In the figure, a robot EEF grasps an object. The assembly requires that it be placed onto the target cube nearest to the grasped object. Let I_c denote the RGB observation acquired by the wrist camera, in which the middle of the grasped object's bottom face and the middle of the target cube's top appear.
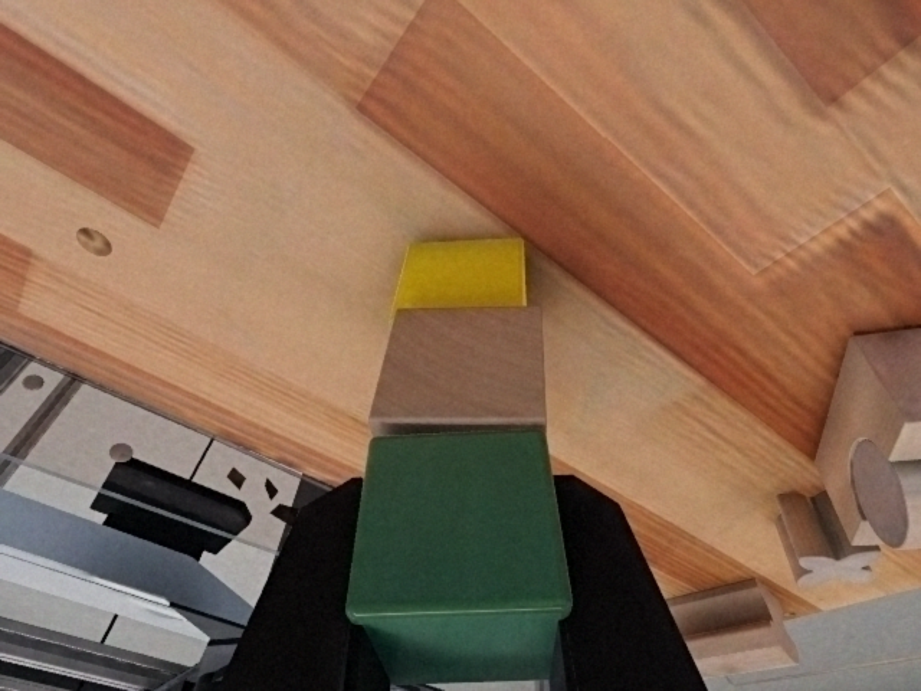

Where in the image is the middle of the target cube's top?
(463,471)
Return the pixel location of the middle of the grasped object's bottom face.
(462,479)
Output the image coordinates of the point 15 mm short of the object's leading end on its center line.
(463,561)
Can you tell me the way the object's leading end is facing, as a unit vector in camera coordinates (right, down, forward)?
[-0.01, -0.68, 0.73]
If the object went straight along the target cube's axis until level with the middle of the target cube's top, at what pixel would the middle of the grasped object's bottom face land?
(462,471)
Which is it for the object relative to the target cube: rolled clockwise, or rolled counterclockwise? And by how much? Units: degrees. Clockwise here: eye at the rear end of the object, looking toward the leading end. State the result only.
1.7° clockwise
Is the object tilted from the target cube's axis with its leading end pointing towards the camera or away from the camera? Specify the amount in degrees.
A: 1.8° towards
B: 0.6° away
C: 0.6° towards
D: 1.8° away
D
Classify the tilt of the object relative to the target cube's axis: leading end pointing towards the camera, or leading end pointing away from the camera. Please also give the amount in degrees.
1.8° away
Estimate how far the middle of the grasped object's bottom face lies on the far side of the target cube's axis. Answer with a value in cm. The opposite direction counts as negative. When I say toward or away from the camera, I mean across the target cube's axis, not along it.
0.0
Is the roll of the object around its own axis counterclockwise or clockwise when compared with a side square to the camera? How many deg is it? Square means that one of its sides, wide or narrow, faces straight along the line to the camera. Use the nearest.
3.1° counterclockwise
